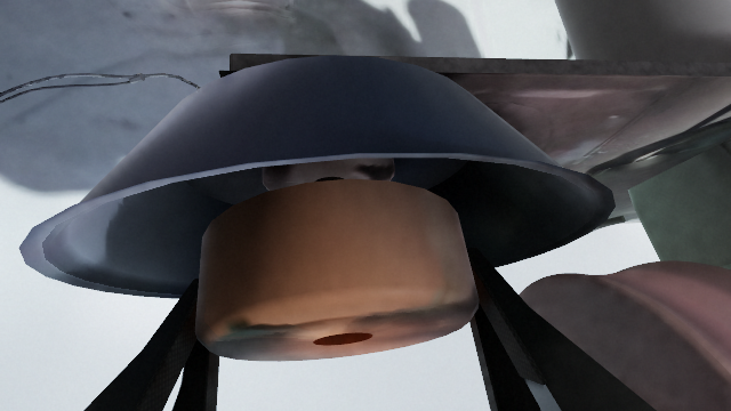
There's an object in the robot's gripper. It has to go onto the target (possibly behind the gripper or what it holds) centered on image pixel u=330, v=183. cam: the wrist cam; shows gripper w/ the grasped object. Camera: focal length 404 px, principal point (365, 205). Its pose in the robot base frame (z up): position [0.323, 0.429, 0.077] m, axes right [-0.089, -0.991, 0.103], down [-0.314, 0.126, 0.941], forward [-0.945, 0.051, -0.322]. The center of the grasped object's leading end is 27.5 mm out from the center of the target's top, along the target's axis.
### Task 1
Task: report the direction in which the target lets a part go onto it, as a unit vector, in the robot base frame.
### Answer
[0.00, 0.00, -1.00]

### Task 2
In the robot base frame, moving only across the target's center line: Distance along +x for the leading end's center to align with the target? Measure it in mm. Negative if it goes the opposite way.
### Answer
-6.8

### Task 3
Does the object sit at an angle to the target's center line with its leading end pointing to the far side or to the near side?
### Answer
far side

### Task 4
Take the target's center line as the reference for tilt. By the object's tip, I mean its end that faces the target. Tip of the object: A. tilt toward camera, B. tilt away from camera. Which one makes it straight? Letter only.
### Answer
A

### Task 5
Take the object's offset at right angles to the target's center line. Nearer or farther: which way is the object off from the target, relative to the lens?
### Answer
Nearer

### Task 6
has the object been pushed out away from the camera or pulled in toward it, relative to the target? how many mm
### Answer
pulled in toward the camera, 6.8 mm

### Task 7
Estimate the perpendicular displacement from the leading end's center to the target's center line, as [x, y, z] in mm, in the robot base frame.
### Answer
[-6.8, 0.9, 0.0]
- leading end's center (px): (335, 245)
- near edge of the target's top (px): (327, 155)
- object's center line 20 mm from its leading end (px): (339, 298)
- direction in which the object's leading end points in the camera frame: [-0.12, -0.88, 0.46]
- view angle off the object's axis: 67.5°
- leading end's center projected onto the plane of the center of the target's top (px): (329, 177)
